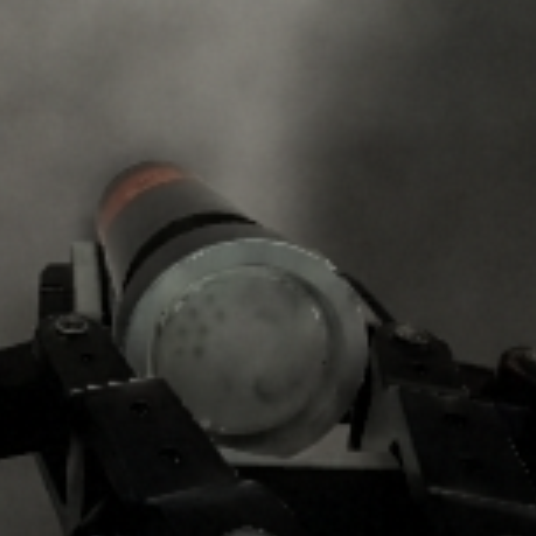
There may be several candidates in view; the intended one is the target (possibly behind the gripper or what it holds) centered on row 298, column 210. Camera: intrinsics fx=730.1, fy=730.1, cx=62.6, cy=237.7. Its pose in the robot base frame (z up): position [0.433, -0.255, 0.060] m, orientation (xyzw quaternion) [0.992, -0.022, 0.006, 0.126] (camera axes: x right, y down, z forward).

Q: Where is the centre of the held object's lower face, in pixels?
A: (227, 331)
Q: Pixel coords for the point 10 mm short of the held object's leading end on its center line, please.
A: (241, 353)
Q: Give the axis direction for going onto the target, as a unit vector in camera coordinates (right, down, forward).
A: [-0.02, -0.25, 0.97]
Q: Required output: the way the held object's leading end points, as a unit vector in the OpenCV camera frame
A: [-0.02, -0.25, 0.97]
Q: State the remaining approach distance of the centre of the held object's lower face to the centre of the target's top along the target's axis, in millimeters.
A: 33.6 mm
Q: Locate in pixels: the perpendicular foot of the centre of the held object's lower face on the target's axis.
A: (249, 359)
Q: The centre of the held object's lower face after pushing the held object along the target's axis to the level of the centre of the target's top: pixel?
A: (192, 275)
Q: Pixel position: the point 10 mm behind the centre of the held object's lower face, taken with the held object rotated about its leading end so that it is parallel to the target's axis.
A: (241, 353)
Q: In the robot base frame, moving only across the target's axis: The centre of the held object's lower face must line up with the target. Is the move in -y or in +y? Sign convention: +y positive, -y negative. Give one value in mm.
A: -5.6
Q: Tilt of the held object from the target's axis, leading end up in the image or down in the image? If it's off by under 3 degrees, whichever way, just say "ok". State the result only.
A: ok
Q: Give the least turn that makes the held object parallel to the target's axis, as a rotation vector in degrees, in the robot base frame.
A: [0, 0, 0]
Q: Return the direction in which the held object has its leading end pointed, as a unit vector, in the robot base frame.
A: [0.00, 0.00, -1.00]
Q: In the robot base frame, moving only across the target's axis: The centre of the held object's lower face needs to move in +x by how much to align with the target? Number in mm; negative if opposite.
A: 4.1
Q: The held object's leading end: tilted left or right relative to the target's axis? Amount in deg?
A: 0 degrees
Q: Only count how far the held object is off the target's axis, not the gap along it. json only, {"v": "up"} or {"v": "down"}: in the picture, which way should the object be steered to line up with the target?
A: {"v": "down"}
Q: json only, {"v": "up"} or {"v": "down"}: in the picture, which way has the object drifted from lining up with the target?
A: {"v": "up"}
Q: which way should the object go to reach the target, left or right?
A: right
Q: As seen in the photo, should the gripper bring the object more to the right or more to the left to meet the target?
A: It should bring it more to the right.
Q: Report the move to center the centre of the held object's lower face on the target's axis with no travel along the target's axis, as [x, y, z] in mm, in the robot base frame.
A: [4.1, -5.6, 0.0]
